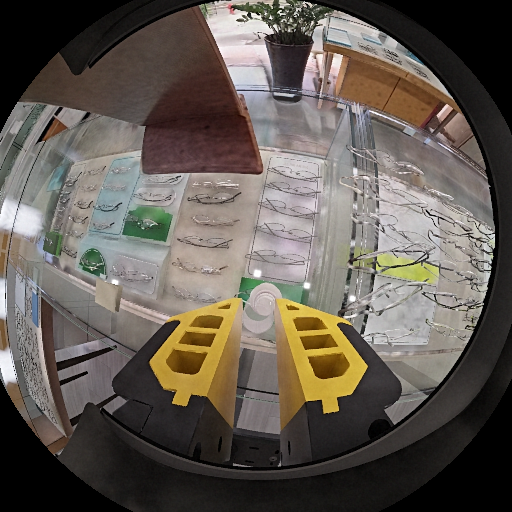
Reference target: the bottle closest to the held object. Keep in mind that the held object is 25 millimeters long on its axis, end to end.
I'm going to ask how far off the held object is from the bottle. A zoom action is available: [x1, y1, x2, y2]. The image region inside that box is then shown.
[200, 260, 300, 360]
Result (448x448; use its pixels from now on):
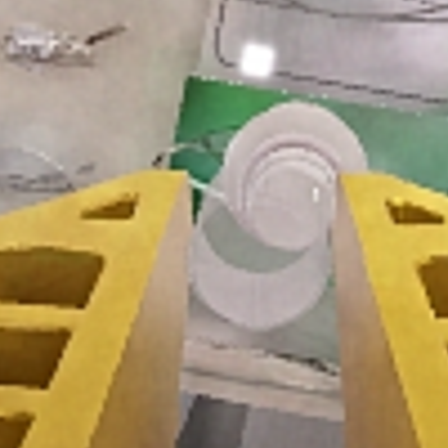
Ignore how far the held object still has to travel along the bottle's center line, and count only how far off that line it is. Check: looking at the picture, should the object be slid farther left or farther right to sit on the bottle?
Farther right
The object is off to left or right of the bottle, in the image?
Left
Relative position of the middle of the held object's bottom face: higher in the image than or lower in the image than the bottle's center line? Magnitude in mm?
higher, 0.1 mm
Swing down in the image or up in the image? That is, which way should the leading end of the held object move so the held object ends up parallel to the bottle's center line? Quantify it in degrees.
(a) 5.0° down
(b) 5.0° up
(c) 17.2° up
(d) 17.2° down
a
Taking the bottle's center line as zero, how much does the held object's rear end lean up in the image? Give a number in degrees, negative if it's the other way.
-5.0
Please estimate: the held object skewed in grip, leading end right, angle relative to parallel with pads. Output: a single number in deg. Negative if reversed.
0.0
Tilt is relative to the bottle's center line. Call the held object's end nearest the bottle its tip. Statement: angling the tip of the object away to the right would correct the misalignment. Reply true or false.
true
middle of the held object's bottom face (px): (260,215)
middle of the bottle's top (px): (291,209)
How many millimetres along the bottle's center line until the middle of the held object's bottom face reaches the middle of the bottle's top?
Can't tell exactly from nearly end-on: roughly 0 to 10 mm. A look from the side would help.
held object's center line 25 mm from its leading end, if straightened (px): (245,246)
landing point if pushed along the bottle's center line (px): (263,208)
